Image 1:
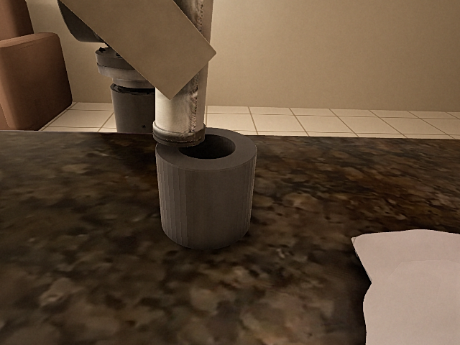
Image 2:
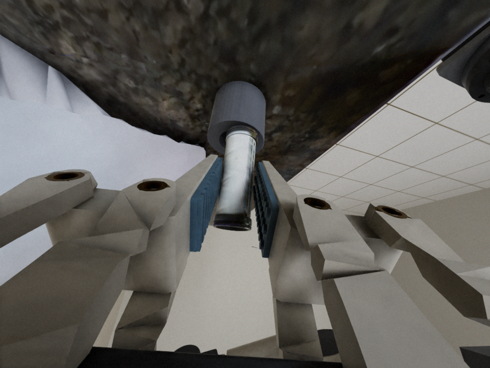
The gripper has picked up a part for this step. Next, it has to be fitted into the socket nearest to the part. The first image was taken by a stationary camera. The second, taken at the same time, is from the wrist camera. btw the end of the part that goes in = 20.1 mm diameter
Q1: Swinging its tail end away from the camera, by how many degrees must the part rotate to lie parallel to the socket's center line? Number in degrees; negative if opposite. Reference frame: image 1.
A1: -1

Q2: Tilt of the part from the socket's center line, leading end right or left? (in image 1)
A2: Left

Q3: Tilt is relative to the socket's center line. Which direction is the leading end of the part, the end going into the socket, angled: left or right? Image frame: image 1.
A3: left

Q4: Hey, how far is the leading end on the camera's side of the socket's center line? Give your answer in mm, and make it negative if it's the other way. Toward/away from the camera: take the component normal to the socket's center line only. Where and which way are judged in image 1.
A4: -3

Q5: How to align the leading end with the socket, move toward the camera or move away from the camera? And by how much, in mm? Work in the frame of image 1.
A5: Toward, 3 mm
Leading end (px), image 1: (179, 137)
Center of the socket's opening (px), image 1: (206, 145)
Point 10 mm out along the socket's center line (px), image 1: (206, 121)
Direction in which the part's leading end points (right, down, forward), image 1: [-0.11, 0.87, 0.47]
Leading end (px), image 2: (242, 135)
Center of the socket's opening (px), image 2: (235, 141)
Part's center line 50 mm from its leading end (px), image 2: (234, 212)
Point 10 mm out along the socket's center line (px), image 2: (233, 153)
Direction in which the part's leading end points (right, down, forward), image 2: [0.08, -0.93, 0.37]
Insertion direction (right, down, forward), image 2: [0.08, -0.90, 0.43]
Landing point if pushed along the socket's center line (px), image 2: (242, 132)
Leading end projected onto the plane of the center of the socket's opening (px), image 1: (179, 143)
